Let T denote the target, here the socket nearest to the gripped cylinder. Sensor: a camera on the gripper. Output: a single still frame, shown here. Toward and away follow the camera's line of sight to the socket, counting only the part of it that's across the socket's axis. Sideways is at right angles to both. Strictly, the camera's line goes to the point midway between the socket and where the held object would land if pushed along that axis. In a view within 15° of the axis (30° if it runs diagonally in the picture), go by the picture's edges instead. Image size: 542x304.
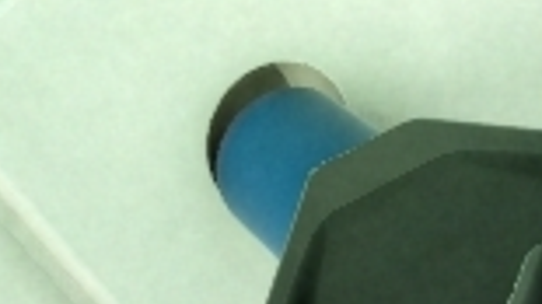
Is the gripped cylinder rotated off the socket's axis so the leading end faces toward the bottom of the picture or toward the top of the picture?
up
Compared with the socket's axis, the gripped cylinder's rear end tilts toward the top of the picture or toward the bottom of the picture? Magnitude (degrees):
8.0° down
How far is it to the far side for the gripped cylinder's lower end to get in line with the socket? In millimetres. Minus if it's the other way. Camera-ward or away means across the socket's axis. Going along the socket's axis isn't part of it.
0.3
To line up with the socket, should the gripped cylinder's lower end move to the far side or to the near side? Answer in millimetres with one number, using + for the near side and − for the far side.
-0.3
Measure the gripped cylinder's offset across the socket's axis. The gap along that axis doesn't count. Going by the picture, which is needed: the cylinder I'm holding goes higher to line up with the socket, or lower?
higher
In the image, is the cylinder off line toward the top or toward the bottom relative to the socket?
Toward the bottom
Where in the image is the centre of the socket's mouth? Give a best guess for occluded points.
[281, 140]
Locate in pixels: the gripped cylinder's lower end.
[286, 159]
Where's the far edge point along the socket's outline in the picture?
[345, 165]
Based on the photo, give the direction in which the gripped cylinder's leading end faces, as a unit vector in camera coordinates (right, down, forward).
[-0.45, -0.19, 0.87]
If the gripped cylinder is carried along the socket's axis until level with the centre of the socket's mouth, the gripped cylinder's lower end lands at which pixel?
[273, 154]
